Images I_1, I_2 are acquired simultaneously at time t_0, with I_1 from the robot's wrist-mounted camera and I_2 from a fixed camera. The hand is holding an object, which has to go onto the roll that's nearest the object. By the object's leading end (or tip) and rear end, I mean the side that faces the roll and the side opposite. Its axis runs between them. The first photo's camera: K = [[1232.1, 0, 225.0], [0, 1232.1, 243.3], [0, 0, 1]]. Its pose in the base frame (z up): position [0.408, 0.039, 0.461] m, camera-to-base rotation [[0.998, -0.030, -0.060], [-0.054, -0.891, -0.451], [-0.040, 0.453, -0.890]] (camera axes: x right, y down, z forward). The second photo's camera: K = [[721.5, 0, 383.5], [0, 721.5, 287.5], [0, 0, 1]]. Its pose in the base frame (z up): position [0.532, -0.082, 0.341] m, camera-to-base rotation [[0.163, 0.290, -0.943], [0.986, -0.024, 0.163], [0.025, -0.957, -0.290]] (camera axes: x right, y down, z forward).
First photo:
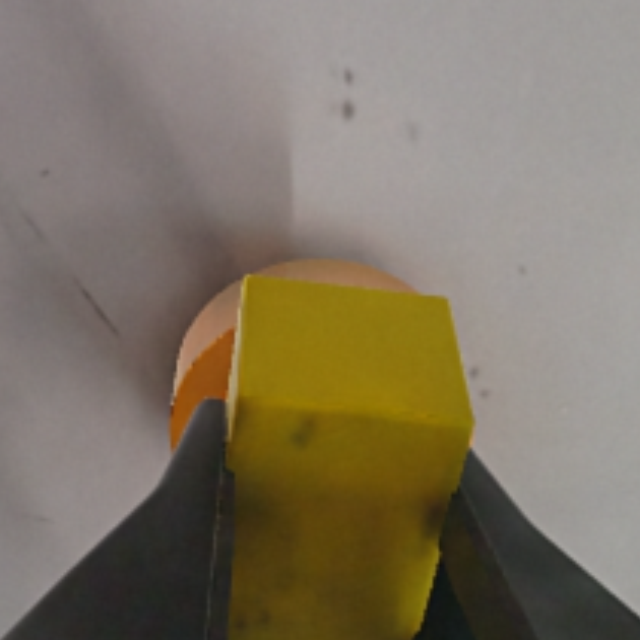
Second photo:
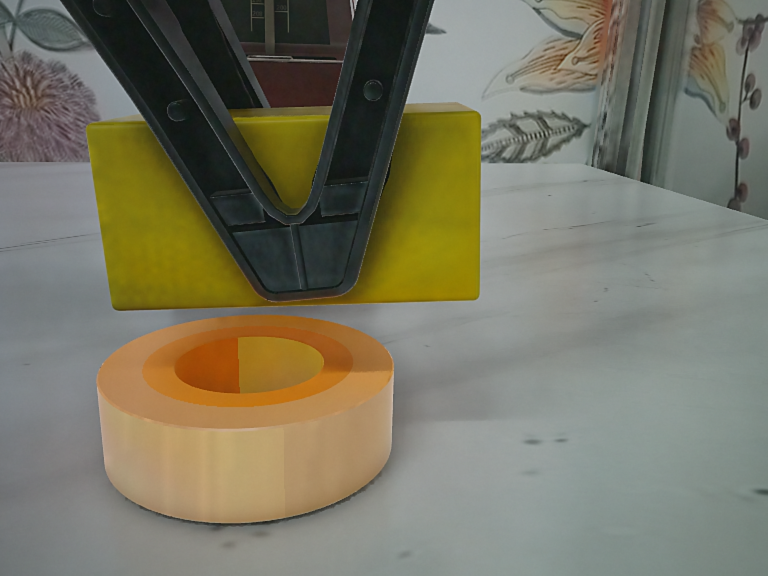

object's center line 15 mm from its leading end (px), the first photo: [320, 506]
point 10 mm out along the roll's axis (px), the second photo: [248, 307]
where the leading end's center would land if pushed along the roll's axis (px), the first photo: [315, 387]
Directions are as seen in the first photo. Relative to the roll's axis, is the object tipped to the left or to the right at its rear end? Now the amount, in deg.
0 degrees
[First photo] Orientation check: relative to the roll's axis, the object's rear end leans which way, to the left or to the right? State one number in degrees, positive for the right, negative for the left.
0
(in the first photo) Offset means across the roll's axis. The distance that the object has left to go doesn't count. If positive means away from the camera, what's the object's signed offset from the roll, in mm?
-9.8 mm
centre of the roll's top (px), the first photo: [320, 436]
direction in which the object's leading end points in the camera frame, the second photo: [0.03, 0.96, 0.29]
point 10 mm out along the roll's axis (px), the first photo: [322, 473]
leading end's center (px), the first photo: [318, 439]
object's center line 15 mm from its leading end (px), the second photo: [299, 195]
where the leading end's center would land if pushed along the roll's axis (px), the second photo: [305, 357]
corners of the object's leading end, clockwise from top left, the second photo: [110, 313], [165, 263], [461, 255], [480, 302]
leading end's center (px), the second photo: [305, 280]
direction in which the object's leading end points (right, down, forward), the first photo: [0.04, -0.50, 0.86]
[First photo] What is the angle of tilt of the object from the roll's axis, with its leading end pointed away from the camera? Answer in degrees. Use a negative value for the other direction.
-3
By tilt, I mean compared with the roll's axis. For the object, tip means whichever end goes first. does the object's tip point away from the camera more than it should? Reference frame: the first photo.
no
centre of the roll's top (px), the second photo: [250, 360]
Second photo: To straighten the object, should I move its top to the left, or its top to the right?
Top to the right
